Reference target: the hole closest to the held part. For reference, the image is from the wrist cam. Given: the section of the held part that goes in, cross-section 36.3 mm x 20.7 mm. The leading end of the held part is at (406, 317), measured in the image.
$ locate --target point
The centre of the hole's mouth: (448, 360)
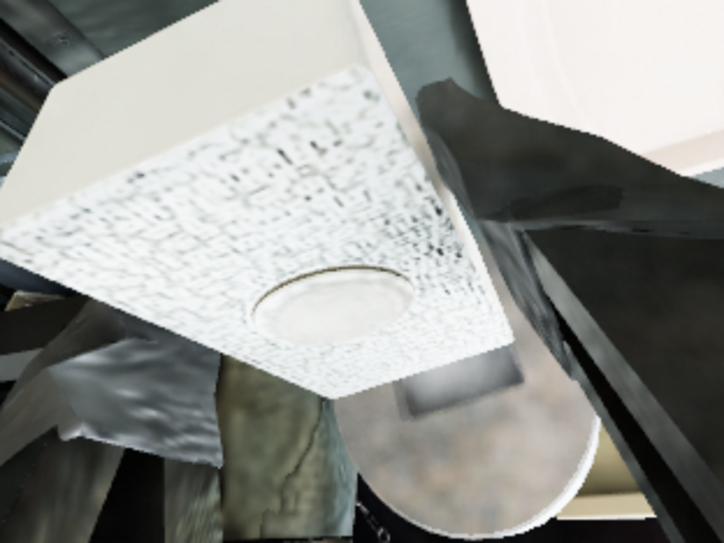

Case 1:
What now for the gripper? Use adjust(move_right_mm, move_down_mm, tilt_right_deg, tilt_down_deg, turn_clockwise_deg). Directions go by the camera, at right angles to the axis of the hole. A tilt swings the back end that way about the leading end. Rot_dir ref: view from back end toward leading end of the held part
adjust(-7.4, -7.9, -1, 0, -1)
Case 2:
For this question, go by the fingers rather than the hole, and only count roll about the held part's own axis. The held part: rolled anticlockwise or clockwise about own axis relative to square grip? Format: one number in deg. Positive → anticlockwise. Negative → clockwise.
-2
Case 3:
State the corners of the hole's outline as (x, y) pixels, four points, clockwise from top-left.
(383, 342), (493, 302), (526, 382), (400, 423)
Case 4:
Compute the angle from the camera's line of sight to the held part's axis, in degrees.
24°
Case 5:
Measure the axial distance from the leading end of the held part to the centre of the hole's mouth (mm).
65 mm
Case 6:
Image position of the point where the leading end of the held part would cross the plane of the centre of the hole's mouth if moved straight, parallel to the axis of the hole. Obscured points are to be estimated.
(476, 386)
